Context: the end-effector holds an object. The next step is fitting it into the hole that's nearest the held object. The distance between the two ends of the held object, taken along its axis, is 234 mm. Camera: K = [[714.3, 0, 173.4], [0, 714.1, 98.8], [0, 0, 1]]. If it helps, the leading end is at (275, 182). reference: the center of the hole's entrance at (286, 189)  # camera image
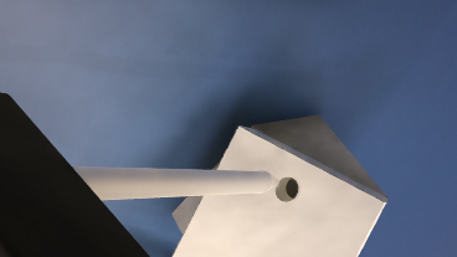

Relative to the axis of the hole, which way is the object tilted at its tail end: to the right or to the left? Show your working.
Leading end at (275, 182)
50 mm back along its center line: (192, 181)
If it were straight, that would be at (236, 187)
The difference has a component of 45.0 px to the left
At about 4.38 px/mm, that's 45.0 / 4.38 = 10.3 mm
Its tail end leans asin(10.3 / 50) = 12° that way, so its leading end points to the right
Final answer: left

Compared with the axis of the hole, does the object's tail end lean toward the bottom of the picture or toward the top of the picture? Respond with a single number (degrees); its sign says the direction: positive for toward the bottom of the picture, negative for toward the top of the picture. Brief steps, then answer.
Leading end at (275, 182)
50 mm back along its center line: (192, 181)
If it were straight, that would be at (236, 187)
The difference has a component of 5.1 px toward the top of the picture
At about 4.55 px/mm, that's 5.1 / 4.55 = 1.1 mm
Its tail end leans asin(1.1 / 50) = 1° that way, so its leading end points toward the bottom of the picture
Final answer: -1

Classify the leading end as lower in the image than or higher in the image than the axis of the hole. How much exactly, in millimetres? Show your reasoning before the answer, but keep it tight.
Leading end at (275, 182), hole at (286, 189)
Gap along the axis ≈ 6.8 mm
Pushed straight in, it lands at (279, 181)
Its miss has a component of 7.9 px toward the top of the picture
Scale that way ≈ 3.44 px/mm
Offset = 7.9 / 3.44 = 2.3 mm
Final answer: 2.3 mm higher

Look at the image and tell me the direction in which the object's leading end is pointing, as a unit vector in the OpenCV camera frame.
[0.50, 0.10, 0.86]

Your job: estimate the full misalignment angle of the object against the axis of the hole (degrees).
12
